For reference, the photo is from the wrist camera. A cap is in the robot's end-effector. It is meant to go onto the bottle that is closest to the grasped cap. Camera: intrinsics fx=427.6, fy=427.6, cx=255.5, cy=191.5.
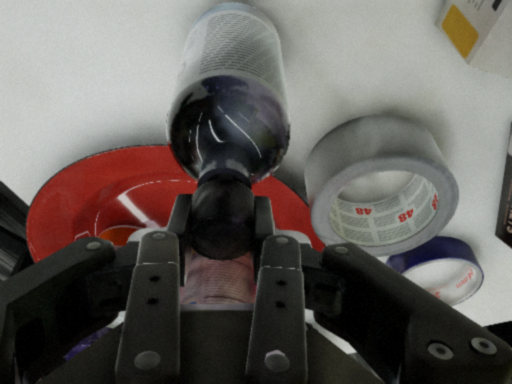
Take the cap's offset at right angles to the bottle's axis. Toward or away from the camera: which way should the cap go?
Toward the camera
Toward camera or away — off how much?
6.2 mm away from the camera.
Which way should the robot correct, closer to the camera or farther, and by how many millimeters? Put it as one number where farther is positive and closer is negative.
-6.2 mm
